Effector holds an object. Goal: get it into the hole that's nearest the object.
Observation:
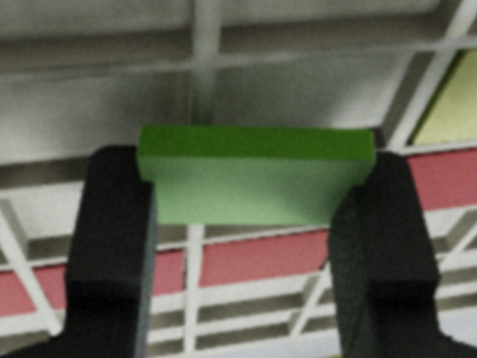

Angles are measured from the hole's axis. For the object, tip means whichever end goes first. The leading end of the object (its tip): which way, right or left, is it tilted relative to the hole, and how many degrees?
Right, 9°
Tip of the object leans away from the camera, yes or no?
No
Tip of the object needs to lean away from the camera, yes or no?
Yes
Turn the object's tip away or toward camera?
away
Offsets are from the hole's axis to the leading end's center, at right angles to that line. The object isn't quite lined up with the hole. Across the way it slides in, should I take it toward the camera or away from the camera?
away
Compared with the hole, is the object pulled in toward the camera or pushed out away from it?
Pulled in
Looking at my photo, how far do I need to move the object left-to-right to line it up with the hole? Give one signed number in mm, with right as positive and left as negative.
+9 mm
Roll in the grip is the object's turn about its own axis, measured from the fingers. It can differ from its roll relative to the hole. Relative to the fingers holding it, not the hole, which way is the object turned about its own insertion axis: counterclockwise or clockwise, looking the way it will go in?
Counterclockwise
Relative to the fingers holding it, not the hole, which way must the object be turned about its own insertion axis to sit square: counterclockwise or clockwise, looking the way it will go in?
Clockwise
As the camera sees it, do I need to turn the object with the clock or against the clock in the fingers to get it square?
with
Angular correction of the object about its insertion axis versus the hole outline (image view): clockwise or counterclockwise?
clockwise
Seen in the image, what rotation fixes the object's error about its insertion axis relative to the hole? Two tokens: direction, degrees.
clockwise 2
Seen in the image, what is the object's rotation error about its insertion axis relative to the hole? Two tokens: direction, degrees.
anticlockwise 2
